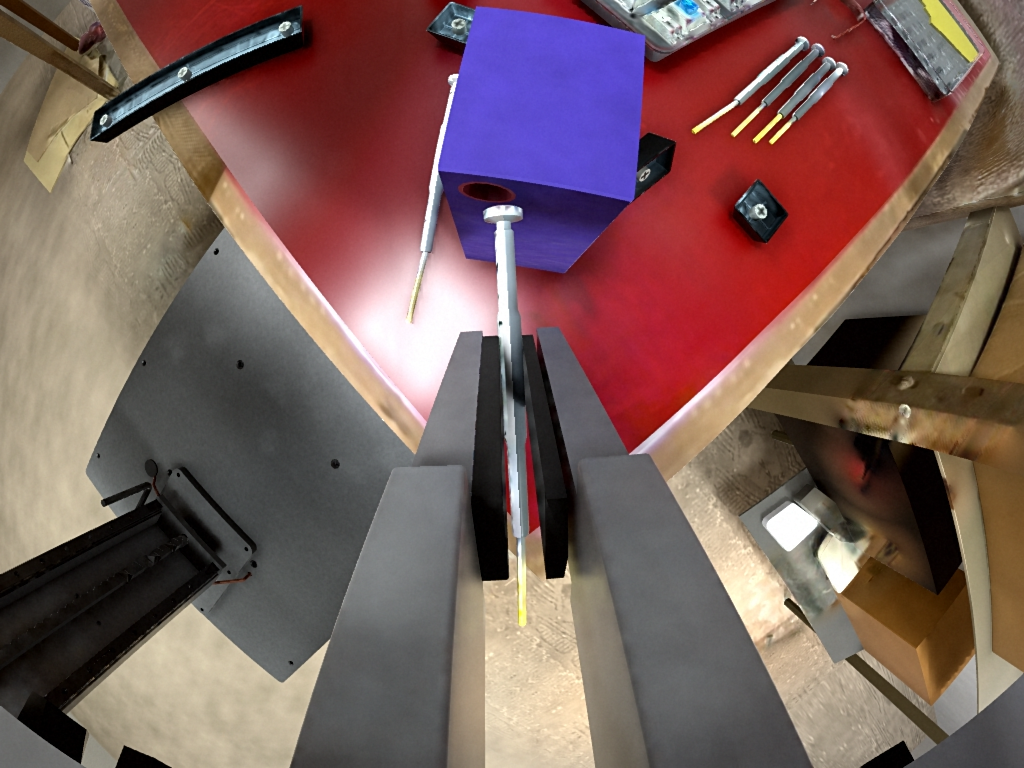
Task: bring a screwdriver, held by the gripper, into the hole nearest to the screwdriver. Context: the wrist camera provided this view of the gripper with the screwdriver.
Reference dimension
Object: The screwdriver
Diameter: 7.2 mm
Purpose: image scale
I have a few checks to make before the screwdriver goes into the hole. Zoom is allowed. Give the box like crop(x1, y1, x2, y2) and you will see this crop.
crop(340, 150, 600, 410)
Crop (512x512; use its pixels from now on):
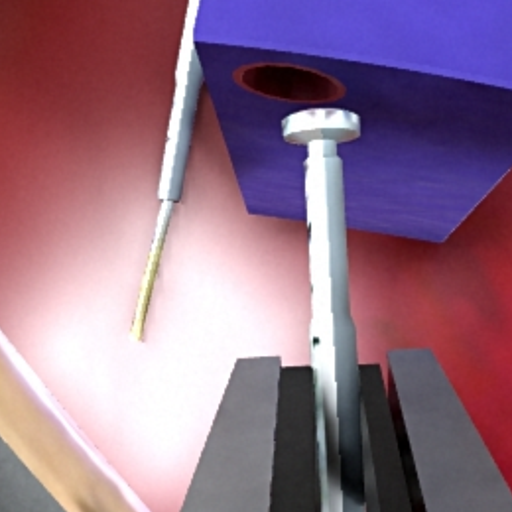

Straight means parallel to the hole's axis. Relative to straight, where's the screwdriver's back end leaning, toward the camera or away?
It's leaning away from the camera.

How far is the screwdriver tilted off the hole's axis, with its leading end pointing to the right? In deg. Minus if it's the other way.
-12

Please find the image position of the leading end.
(320, 115)

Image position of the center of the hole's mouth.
(289, 83)

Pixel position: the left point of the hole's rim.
(240, 76)

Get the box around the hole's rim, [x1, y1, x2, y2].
[241, 65, 337, 100]

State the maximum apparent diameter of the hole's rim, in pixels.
98 px

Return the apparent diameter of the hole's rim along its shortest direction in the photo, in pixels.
32 px

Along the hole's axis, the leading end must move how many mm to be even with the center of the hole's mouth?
3 mm

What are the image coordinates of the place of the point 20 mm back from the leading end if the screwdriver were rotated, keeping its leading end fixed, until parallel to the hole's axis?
(287, 326)

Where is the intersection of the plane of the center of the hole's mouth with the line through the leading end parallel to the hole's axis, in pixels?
(324, 89)

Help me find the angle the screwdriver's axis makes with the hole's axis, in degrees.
12°
